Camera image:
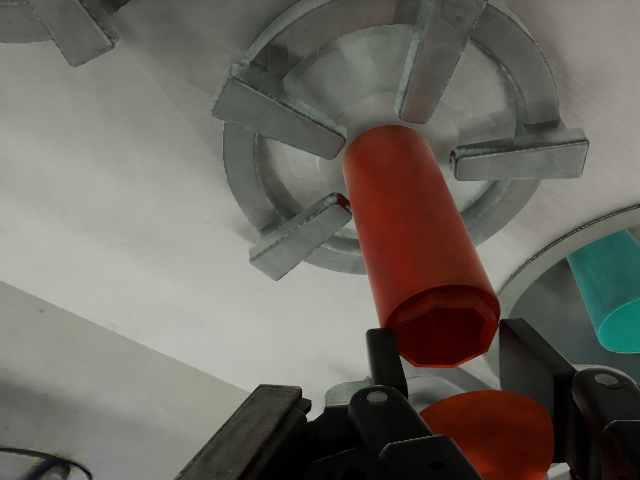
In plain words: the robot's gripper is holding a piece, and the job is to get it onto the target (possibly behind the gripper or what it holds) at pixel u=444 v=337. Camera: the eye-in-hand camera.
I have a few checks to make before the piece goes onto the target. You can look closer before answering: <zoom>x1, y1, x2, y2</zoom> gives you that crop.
<zoom>300, 140, 640, 480</zoom>
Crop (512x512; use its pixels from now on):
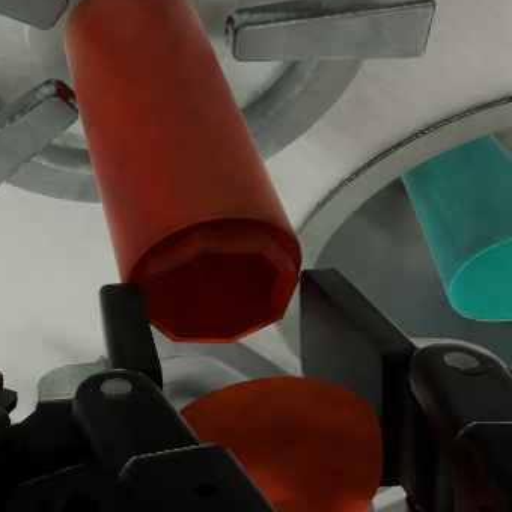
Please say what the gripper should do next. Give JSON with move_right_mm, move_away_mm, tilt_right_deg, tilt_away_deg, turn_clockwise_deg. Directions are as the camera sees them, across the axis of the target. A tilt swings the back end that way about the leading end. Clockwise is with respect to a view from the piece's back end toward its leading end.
{"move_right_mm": -1.1, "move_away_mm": 2.9, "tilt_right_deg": -1, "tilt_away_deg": 7, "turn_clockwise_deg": 0}
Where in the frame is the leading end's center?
[262, 449]
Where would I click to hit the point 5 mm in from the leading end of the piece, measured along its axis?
[270, 478]
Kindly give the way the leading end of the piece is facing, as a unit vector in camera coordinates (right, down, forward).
[-0.01, -0.57, 0.82]
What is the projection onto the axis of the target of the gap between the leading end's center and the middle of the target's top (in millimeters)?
32.1 mm
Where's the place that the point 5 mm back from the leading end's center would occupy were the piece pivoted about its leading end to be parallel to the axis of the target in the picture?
[270, 480]
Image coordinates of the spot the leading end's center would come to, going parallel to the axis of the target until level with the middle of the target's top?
[221, 286]
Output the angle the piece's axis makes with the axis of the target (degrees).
6.6 degrees
